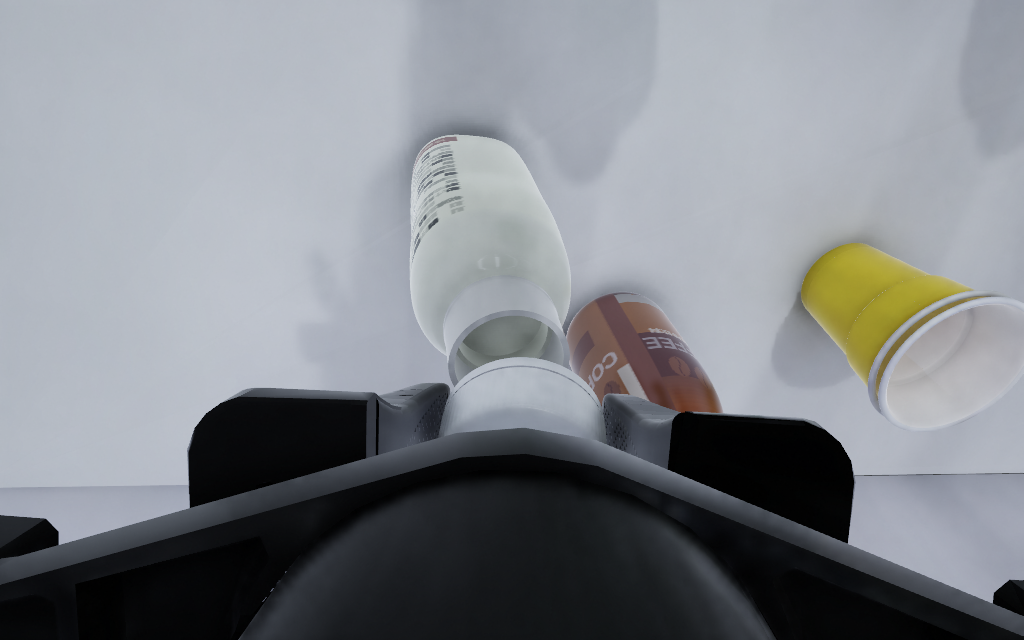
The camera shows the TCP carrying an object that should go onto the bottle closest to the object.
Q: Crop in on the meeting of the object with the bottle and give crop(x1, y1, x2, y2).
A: crop(320, 260, 640, 580)
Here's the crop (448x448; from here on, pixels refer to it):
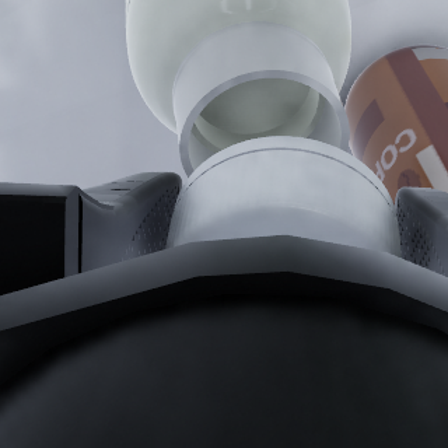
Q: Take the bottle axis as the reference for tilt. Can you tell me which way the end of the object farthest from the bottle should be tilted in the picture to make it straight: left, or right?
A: Right
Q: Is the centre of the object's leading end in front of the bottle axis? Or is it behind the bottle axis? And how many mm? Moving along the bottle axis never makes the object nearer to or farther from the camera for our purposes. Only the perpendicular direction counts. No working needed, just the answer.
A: Behind, 2.6 mm
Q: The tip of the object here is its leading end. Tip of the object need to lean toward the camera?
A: Yes
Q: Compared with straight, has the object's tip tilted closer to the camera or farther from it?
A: Farther from the camera.
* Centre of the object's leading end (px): (284, 232)
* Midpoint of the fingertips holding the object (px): (284, 240)
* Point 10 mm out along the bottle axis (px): (273, 175)
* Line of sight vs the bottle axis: 36°
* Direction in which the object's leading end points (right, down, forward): [0.06, -0.46, 0.89]
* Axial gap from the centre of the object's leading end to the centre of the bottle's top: 22.7 mm
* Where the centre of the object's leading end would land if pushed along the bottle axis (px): (266, 155)
